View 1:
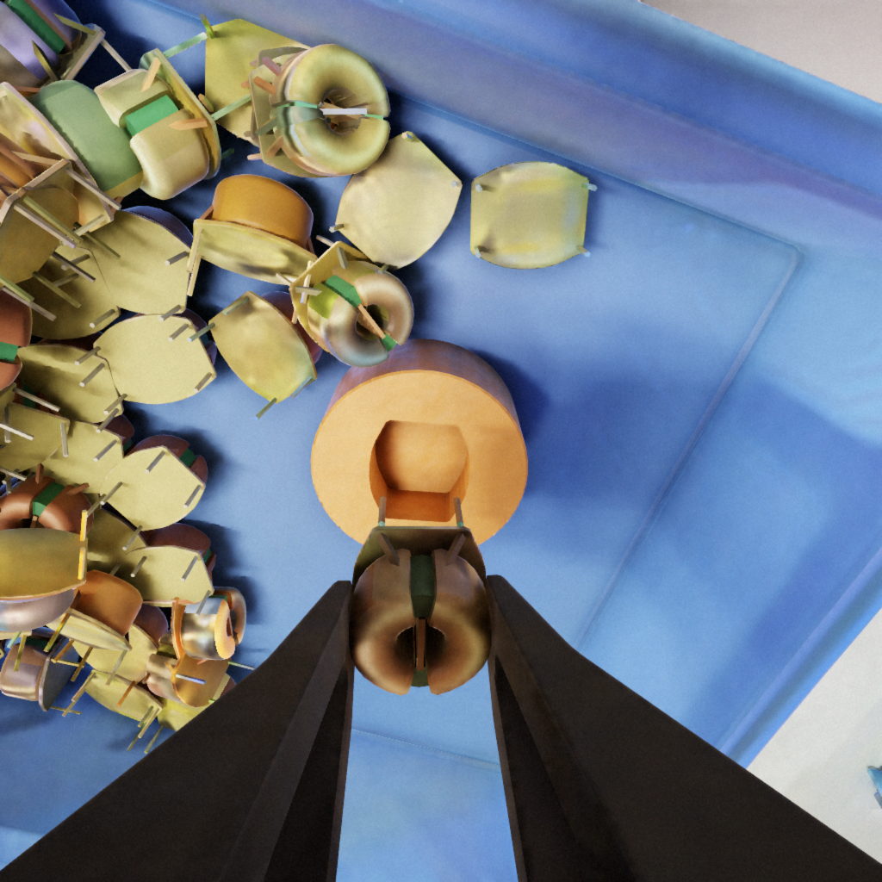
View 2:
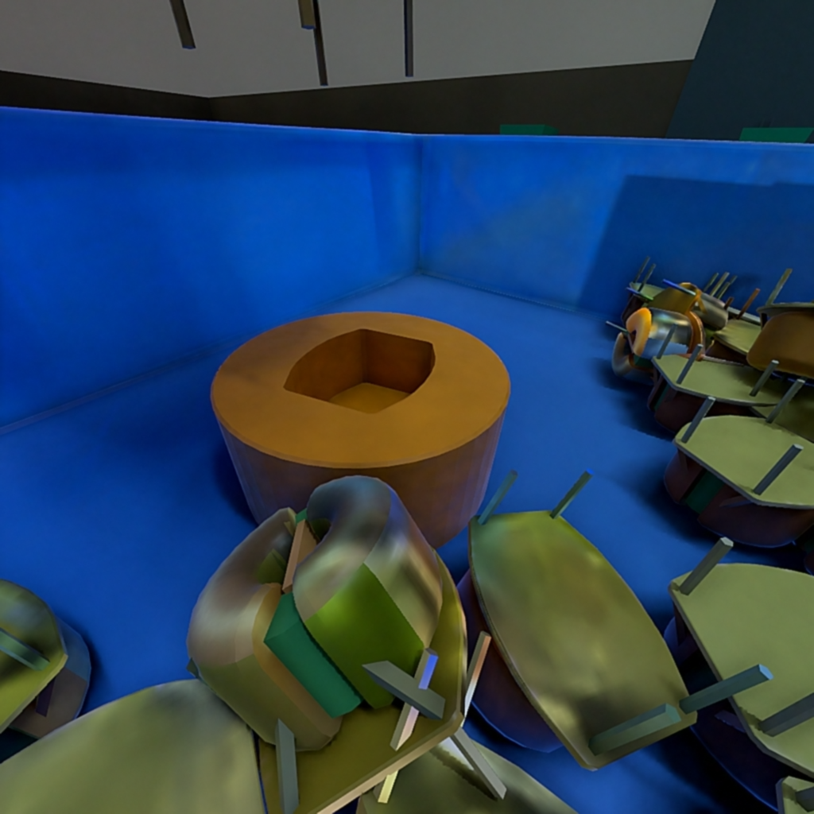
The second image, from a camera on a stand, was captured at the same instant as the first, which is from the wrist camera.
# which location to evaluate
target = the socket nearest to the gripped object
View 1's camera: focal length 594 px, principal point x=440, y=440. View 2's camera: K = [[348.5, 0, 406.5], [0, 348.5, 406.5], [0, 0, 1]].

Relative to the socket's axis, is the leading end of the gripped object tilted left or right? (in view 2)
Right
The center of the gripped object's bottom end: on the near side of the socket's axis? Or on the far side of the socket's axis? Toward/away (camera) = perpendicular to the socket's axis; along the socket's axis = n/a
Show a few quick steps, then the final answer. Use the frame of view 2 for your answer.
View 2: leading end at x=318, y=64, socket at x=366, y=363
View 1: leading end at x=418, y=552, socket at x=419, y=473
Let g be the gap along the axis, d the offset away from view 2's camera, and s the offset to the right in view 2
s ≈ -4.9 mm
In view 2 it looks 39.8 mm out along the axis: 0.87 g + 0.48 d + 0.02 s = 39.8
In view 1 it looks 1.0 mm across the axis (right is positive): 0.52 d - 0.85 s = 1.0
Solving: g = 49.2 mm, d = -6.1 mm
=> Near side
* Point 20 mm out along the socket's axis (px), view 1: x=416, y=509
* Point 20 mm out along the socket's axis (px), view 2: x=362, y=274
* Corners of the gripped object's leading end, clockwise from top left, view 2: x=178, y=46, x=310, y=24, x=415, y=76, x=322, y=86
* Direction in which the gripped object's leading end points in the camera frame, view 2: [0.02, 0.81, 0.58]
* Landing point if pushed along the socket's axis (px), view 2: x=345, y=377
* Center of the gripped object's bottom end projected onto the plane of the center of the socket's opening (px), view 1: x=424, y=450
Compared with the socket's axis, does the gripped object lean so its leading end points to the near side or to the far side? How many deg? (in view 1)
Far side, 1°
